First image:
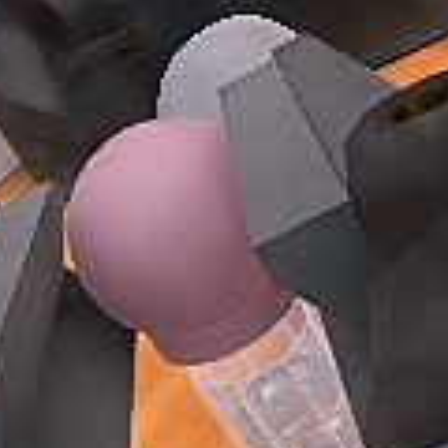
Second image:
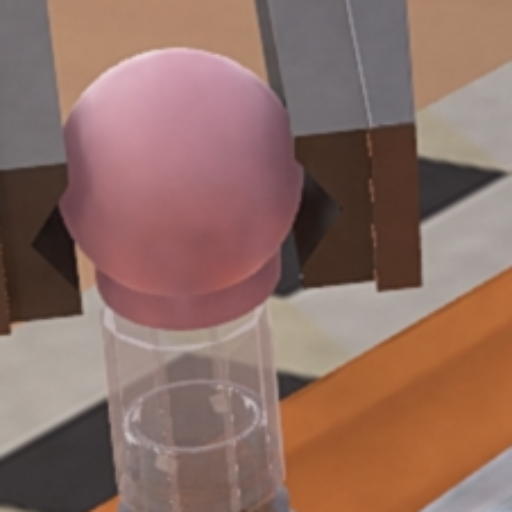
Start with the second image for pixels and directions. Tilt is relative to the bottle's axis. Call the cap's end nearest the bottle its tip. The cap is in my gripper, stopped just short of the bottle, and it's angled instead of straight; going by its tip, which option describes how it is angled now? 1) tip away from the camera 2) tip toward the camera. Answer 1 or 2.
1
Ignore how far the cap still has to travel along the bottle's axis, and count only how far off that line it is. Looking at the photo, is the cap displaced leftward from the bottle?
No
